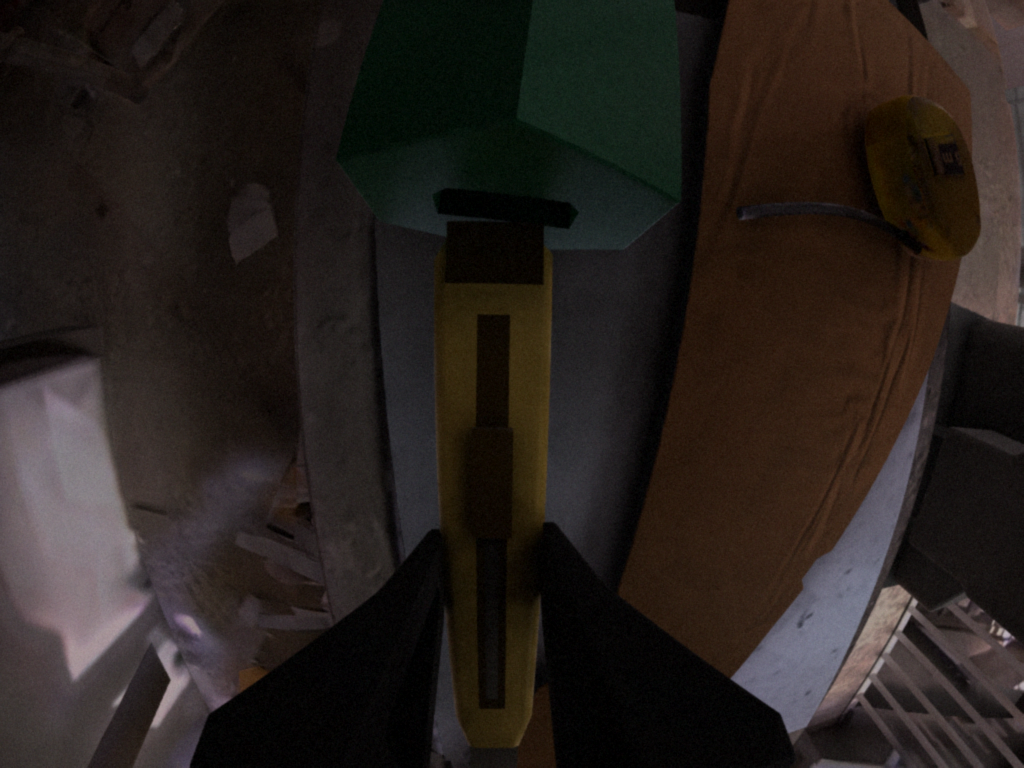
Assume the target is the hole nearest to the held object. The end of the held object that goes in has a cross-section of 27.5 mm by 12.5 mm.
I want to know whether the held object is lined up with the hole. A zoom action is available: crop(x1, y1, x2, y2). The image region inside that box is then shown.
crop(300, 90, 800, 590)
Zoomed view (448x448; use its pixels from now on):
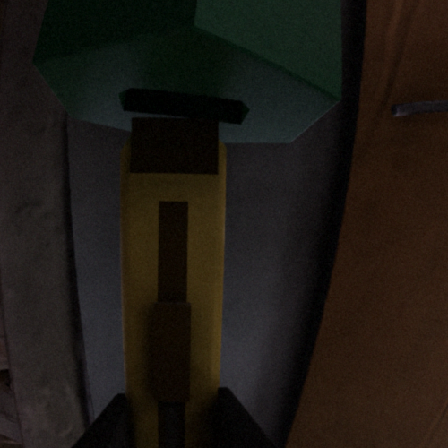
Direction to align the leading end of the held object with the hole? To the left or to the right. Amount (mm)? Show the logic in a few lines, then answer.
Leading end at (174, 124), hole at (183, 106)
Gap along the axis ≈ 4.1 mm
Pushed straight in, it lands at (176, 110)
Its miss has a component of 6.3 px to the left
Scale that way ≈ 3.78 px/mm
Offset = 6.3 / 3.78 = 1.7 mm
Answer: 1.7 mm right
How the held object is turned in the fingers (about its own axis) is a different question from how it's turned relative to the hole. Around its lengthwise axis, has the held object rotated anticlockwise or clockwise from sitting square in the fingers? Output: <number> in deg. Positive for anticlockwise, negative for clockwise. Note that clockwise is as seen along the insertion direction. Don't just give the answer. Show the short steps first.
Across its leading end, its midline runs from (133, 124) to (215, 126)
Square in the fingers, that would run from (133, 124) to (215, 125)
So it's rolled about 1° clockwise
Answer: -1
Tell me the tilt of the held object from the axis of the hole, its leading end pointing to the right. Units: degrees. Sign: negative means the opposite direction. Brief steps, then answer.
Leading end at (174, 124)
50 mm back along its center line: (171, 312)
If it were straight, that would be at (153, 311)
The difference has a component of 18.5 px to the right
At about 3.8 px/mm, that's 18.5 / 3.8 = 4.9 mm
Its tail end leans asin(4.9 / 50) = 6° that way, so its leading end points to the left
Answer: -6
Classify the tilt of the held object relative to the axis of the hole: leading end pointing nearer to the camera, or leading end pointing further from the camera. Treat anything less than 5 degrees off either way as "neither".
neither
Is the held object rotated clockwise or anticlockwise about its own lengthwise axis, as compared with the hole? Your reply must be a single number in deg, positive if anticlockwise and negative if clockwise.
0
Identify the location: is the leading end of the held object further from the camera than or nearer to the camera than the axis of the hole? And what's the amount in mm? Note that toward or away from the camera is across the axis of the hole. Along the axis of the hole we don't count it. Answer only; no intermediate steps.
4.4 mm further
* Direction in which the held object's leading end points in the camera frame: [0.01, -1.00, -0.04]
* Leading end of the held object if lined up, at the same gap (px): (181, 120)
